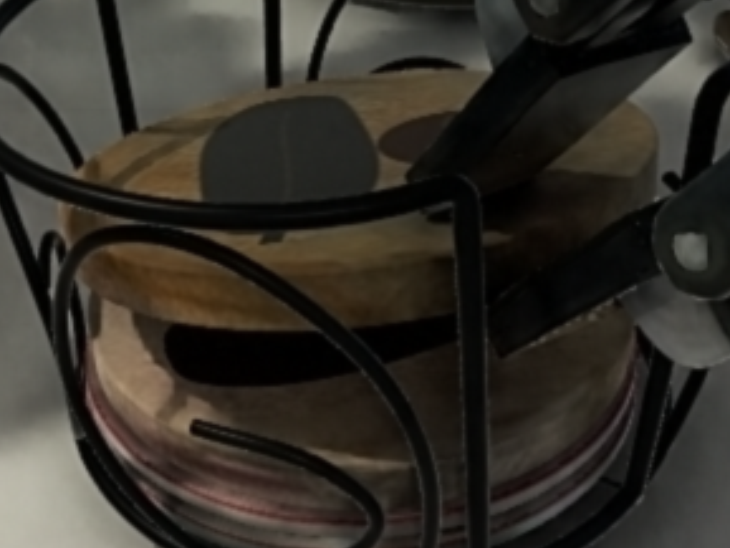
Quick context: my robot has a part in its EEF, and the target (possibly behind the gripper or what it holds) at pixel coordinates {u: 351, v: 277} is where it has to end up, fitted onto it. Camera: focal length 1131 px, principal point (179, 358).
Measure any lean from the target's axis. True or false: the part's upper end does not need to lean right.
false
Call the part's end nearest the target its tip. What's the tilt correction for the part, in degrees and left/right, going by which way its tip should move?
3° left
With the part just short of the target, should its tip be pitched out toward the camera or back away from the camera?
Back away from the camera
